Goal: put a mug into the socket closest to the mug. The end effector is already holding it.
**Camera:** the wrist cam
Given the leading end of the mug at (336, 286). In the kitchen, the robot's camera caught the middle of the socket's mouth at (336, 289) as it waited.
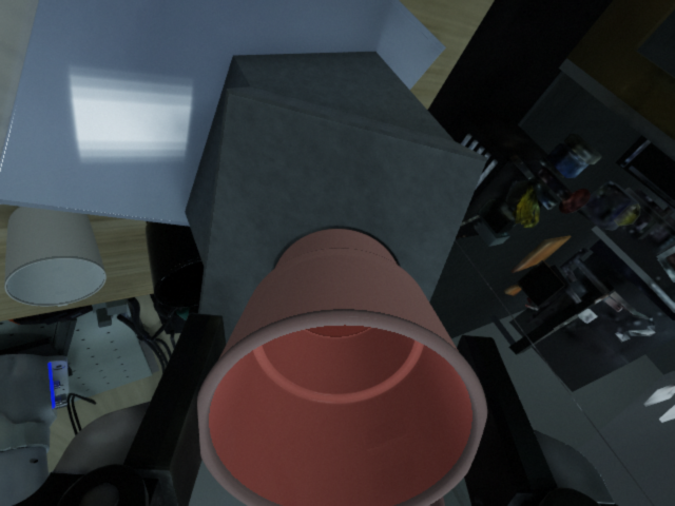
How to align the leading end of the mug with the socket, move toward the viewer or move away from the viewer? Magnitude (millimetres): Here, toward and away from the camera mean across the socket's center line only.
Away, 2.7 mm

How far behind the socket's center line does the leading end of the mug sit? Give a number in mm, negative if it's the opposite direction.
-2.7

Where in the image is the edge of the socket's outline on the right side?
(403, 288)

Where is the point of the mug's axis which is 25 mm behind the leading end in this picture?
(337, 326)

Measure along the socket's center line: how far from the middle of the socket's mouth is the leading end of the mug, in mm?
2.8 mm

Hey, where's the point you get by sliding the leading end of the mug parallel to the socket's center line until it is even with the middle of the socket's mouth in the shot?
(336, 283)

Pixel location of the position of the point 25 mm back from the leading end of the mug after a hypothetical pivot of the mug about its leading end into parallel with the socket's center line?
(337, 326)
